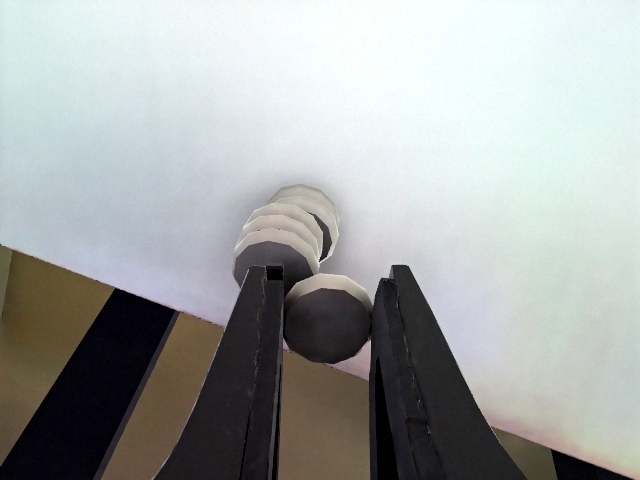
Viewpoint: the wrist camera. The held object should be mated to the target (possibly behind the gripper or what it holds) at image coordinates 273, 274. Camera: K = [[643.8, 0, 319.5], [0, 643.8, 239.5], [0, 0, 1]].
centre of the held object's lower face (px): [326, 314]
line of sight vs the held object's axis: 28°
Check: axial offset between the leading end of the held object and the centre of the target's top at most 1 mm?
no
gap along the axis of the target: 8.0 mm
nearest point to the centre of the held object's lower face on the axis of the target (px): [264, 301]
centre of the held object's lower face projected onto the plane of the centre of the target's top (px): [331, 286]
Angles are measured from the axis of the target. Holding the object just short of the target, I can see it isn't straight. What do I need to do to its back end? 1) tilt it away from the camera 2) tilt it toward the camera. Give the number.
1
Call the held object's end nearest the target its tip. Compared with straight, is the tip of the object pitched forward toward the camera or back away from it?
The tip is pitched back away from the camera.
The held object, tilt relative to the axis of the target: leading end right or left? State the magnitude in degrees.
5° left
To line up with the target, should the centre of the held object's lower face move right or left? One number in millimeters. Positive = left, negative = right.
10.8
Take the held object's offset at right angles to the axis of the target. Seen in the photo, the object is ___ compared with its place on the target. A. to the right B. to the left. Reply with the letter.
A
